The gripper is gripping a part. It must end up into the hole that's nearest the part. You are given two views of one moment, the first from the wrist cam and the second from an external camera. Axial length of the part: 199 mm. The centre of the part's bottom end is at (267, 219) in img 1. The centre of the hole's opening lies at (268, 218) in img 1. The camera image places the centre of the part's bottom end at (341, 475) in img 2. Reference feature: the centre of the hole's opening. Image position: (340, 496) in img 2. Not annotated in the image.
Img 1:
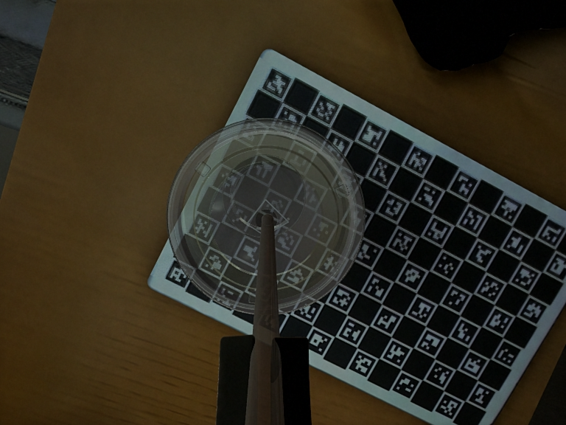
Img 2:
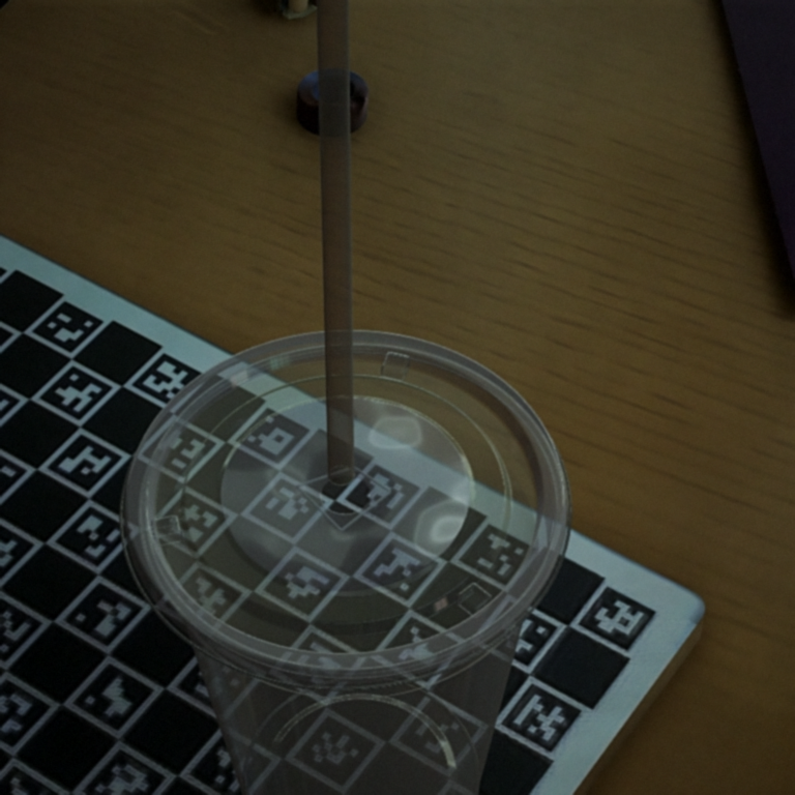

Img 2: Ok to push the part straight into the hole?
Yes. It's lined up and straight, so guide it straight in.
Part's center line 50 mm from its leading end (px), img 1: (267, 243)
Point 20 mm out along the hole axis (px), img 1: (268, 225)
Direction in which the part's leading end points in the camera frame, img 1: [-0.03, -0.17, 0.99]
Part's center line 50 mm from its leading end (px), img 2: (338, 314)
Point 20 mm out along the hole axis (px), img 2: (339, 437)
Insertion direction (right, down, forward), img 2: [-0.01, 0.67, 0.74]
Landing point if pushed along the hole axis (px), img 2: (341, 497)
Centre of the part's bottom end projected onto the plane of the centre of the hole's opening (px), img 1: (267, 217)
